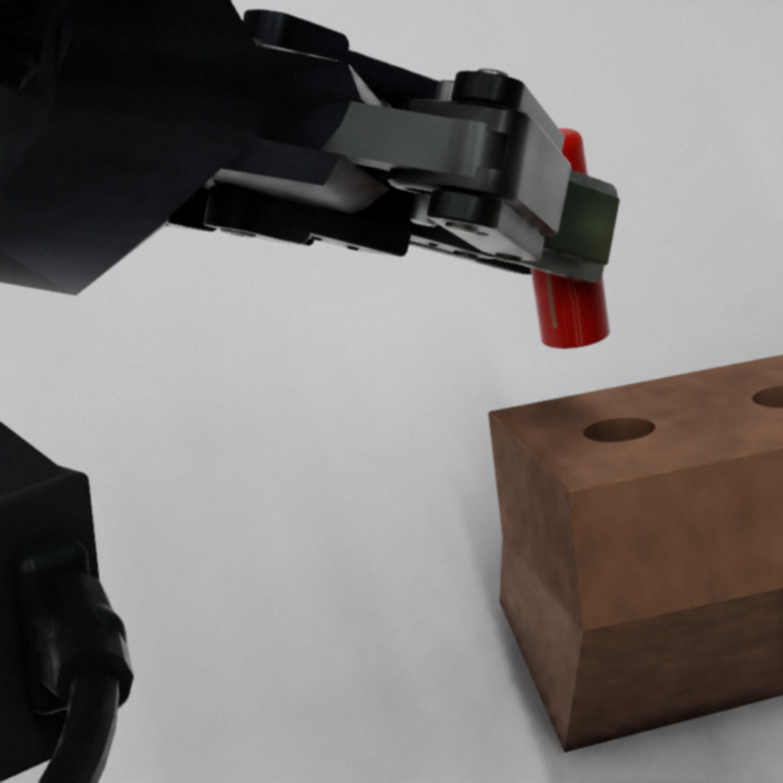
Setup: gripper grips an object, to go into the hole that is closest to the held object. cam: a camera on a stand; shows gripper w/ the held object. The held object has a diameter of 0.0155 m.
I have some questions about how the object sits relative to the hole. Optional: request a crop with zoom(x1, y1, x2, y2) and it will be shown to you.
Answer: zoom(470, 240, 750, 520)
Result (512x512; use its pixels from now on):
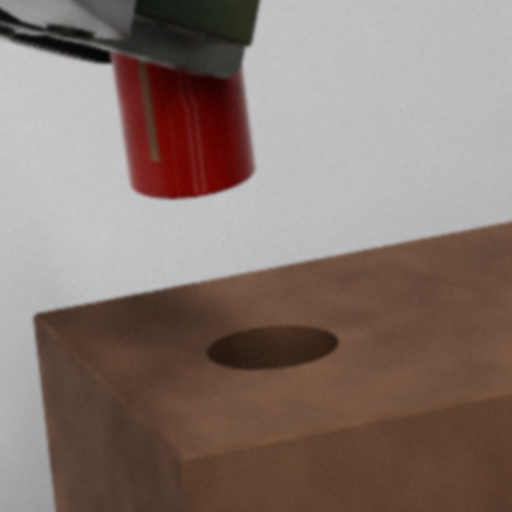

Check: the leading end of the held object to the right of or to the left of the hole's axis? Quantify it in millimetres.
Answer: 8 mm left

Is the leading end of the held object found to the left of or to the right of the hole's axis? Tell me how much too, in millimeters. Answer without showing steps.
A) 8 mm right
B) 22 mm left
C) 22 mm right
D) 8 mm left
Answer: D
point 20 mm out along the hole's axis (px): (257,195)

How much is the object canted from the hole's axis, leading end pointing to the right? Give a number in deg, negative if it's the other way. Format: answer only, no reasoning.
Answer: 2.2

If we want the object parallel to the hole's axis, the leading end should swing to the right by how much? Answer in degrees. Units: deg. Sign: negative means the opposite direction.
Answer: -2.2

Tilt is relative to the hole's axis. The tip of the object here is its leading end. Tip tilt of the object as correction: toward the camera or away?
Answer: As correction, the tip should be tilted 2.7° toward the camera.

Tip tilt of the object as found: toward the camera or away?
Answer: As found, the tip is tilted 2.7° away from the camera.
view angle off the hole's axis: 71.1°
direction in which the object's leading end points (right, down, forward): [0.17, 0.93, 0.33]
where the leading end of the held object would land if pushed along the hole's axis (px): (212,373)

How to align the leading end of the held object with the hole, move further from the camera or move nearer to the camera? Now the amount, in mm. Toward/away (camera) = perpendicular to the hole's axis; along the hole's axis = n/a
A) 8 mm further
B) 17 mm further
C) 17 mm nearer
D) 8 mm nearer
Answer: A

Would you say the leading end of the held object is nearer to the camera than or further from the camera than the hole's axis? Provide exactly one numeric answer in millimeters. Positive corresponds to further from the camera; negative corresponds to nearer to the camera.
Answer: -8
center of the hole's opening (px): (272,347)
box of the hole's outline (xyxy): [206, 325, 338, 369]
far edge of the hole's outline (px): (269,326)
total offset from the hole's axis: 11 mm
